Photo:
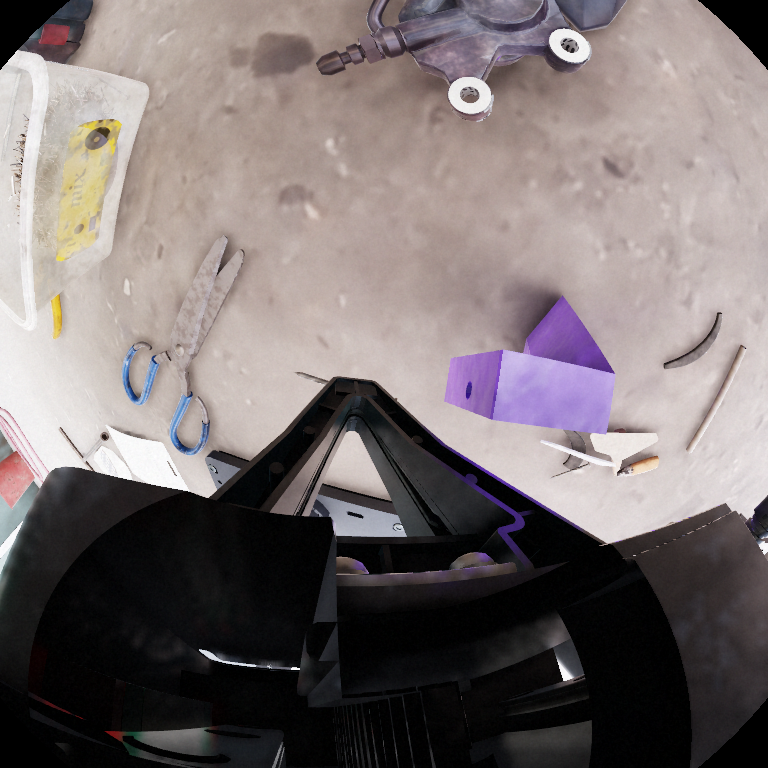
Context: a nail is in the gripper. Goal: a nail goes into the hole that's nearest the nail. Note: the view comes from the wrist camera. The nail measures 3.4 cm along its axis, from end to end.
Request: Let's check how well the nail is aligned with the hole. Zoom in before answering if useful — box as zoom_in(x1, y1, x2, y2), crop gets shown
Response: zoom_in(270, 260, 520, 510)
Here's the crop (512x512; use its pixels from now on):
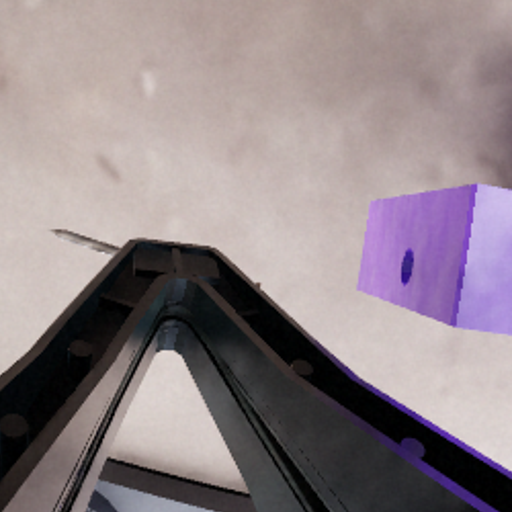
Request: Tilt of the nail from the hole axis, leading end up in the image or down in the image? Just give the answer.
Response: down
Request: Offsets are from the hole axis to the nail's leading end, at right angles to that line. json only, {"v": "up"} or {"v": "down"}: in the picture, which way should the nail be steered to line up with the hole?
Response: {"v": "up"}
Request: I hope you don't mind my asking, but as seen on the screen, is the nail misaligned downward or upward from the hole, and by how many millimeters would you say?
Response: Downward, 7.8 mm
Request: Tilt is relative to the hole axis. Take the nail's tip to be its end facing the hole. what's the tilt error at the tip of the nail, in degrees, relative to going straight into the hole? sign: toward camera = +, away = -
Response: +4°
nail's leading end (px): (257, 296)
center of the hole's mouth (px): (407, 266)
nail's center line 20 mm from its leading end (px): (130, 256)
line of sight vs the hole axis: 73 degrees
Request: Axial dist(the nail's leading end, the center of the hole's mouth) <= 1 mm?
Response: no
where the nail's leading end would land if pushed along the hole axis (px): (399, 316)
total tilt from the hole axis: 10 degrees
